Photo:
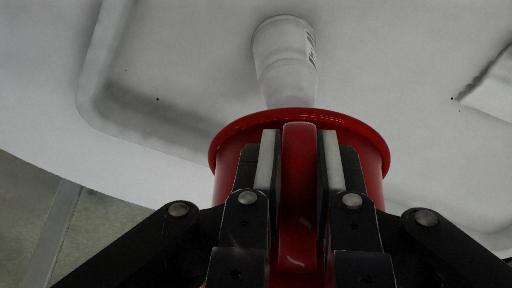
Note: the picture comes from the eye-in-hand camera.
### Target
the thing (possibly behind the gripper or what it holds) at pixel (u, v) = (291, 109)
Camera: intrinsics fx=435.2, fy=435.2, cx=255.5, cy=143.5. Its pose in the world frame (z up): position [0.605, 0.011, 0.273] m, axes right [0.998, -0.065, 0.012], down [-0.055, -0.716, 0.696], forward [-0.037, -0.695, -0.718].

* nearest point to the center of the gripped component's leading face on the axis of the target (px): x=296, y=159
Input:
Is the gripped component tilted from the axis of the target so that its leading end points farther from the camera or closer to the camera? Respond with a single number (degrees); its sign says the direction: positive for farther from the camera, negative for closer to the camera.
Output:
-11
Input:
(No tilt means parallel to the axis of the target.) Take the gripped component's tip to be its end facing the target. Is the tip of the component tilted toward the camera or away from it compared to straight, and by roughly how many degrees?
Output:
Toward the camera, 11°
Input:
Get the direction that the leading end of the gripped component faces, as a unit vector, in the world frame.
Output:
[0.09, 0.20, -0.98]
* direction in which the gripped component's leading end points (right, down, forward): [0.06, -0.83, 0.56]
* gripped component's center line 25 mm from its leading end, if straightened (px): x=301, y=197
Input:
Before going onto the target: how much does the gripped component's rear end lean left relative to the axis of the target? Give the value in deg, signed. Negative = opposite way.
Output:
6
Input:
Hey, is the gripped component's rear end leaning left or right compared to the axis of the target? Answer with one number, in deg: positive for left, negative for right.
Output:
6
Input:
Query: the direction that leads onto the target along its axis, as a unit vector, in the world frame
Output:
[0.00, 0.00, -1.00]
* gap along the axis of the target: 4.09 cm
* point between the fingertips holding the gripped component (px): x=298, y=153
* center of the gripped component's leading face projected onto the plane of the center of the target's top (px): x=291, y=109
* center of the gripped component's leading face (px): x=297, y=159
